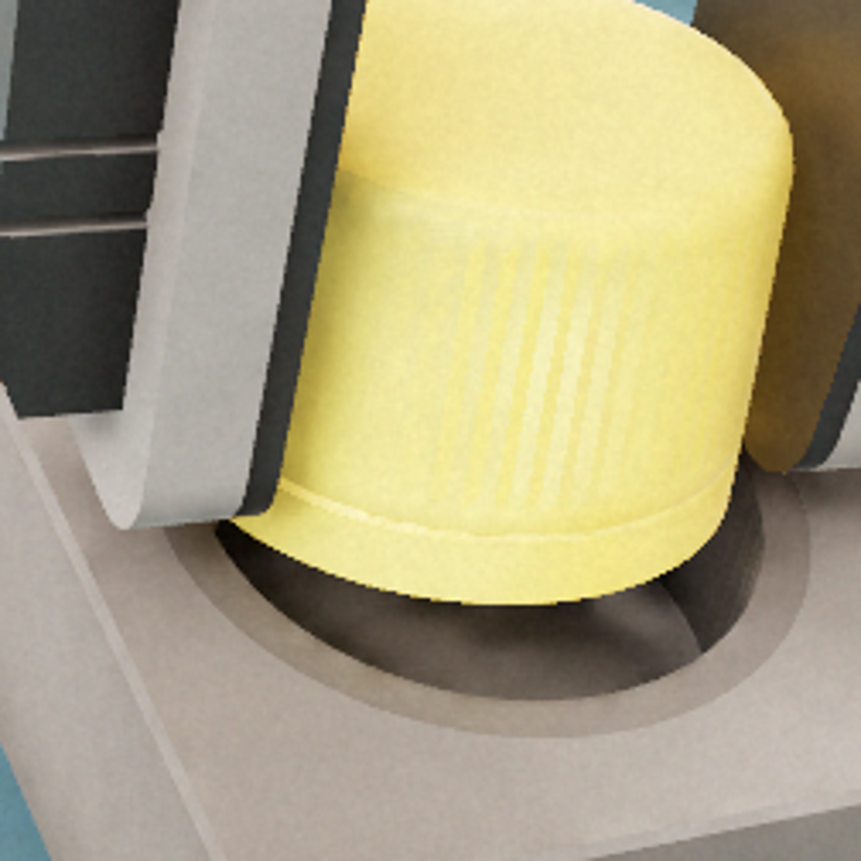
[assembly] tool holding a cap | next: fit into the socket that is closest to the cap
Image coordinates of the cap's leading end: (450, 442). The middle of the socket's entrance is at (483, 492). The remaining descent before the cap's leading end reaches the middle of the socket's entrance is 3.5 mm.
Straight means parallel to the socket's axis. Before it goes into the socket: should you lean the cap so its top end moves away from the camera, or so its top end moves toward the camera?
toward

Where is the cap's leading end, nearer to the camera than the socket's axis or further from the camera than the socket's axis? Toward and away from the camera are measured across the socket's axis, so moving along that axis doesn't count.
nearer

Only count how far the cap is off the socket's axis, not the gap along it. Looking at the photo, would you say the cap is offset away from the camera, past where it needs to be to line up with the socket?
No

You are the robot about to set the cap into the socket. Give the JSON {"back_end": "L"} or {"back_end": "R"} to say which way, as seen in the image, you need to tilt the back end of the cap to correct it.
{"back_end": "R"}

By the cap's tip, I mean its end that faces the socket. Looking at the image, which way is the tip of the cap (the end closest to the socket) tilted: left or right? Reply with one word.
right

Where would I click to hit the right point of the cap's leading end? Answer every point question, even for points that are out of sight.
(729, 494)

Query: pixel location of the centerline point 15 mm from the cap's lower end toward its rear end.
(492, 181)

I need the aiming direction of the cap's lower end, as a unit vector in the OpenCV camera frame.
[-0.14, 0.80, 0.59]

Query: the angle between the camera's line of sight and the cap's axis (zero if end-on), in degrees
59

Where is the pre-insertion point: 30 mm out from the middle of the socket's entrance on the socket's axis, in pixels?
(605, 15)

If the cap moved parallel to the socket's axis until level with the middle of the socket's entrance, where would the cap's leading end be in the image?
(438, 492)
